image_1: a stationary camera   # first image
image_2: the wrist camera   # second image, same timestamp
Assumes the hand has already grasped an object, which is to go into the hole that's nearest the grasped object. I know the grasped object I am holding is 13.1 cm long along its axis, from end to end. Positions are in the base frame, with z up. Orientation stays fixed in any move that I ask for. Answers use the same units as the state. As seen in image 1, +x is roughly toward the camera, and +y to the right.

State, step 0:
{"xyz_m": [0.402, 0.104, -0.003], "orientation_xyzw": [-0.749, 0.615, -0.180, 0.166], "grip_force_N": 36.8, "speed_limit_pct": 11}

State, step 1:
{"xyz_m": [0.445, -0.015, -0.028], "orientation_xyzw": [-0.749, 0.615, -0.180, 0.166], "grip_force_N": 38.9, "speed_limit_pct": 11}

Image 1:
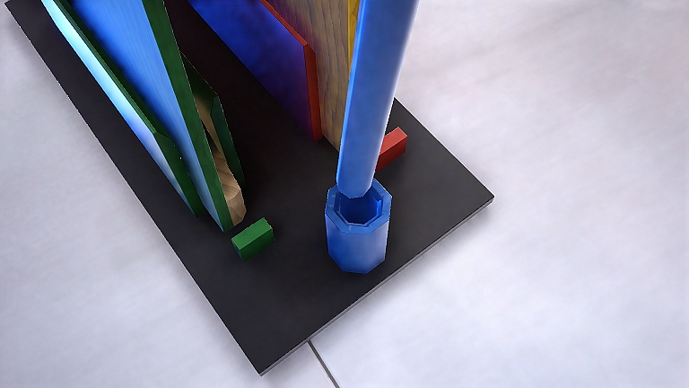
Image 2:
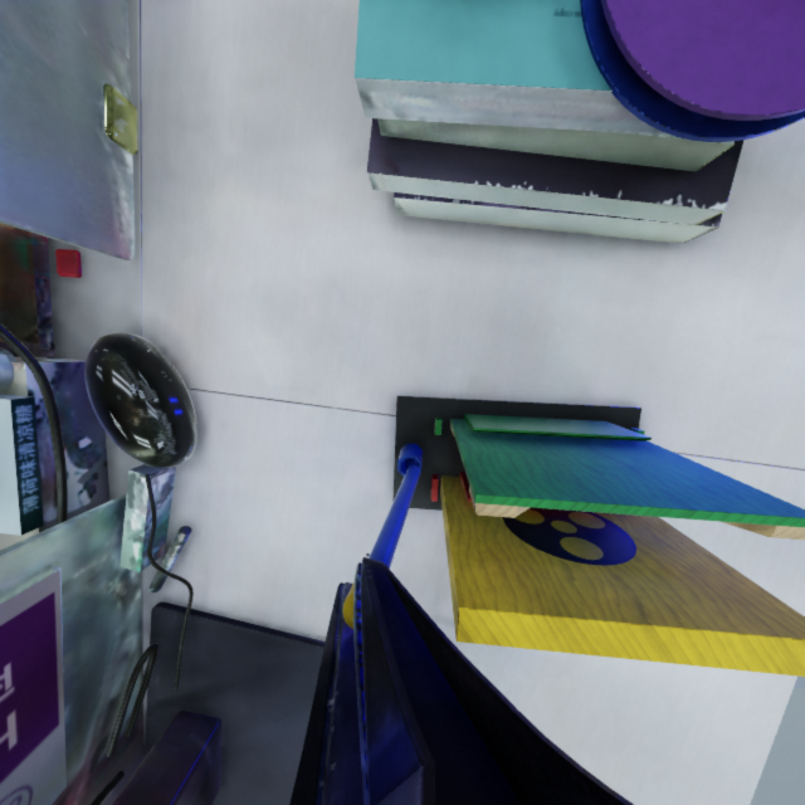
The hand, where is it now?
[0.445, -0.015, -0.028]

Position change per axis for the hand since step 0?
[0.043, -0.119, -0.025]

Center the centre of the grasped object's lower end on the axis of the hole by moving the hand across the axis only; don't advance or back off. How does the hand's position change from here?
[0.003, 0.002, 0.000]

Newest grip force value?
38.9 N
